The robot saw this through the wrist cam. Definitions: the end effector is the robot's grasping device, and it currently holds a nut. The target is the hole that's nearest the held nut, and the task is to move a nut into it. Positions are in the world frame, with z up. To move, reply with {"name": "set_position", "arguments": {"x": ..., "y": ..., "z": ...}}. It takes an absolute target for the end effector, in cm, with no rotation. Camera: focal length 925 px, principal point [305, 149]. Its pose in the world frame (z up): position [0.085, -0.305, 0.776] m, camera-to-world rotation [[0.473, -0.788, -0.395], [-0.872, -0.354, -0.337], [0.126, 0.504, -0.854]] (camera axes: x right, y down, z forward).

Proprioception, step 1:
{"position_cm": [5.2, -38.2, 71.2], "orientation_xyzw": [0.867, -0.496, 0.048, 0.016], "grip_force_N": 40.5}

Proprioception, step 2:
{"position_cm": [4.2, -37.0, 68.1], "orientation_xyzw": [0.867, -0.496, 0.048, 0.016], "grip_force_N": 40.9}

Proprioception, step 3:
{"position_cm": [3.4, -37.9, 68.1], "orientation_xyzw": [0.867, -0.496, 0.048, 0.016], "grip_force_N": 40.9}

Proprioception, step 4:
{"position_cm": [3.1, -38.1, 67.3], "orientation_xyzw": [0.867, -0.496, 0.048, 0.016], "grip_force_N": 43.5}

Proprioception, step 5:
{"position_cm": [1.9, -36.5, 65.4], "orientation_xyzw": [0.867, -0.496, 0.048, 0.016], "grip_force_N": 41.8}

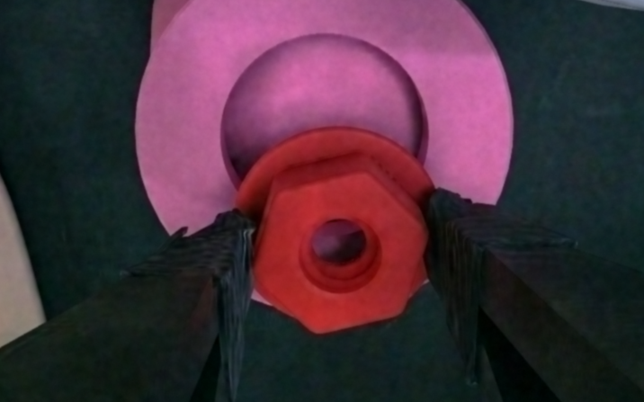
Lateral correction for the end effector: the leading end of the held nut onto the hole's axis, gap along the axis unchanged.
{"name": "set_position", "arguments": {"x": 2.9, "y": -35.8, "z": 65.0}}
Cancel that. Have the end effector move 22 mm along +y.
{"name": "set_position", "arguments": {"x": 1.9, "y": -34.3, "z": 65.4}}
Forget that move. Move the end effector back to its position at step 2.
{"name": "set_position", "arguments": {"x": 4.2, "y": -37.0, "z": 68.1}}
